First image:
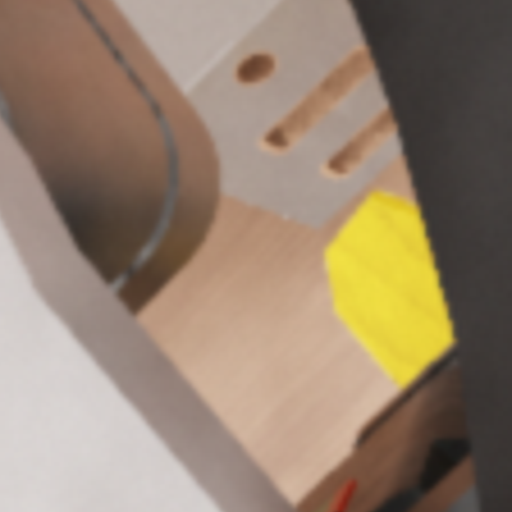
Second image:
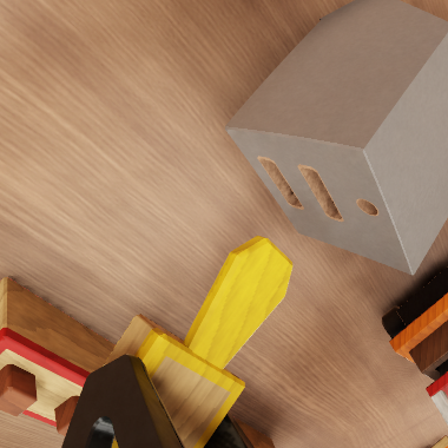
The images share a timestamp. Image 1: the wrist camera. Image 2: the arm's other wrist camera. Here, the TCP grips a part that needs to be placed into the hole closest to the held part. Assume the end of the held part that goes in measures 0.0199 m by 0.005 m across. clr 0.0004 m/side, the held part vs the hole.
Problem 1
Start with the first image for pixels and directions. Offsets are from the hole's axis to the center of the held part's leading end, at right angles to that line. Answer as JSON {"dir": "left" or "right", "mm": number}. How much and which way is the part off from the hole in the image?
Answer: {"dir": "left", "mm": 3.8}
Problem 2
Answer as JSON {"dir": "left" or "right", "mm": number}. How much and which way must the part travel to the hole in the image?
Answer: {"dir": "right", "mm": 3.8}
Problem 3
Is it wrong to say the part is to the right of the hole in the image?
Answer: Yes
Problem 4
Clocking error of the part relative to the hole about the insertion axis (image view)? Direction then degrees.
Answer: CCW 9 deg
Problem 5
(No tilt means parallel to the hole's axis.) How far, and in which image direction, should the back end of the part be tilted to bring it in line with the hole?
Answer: 5° to the left
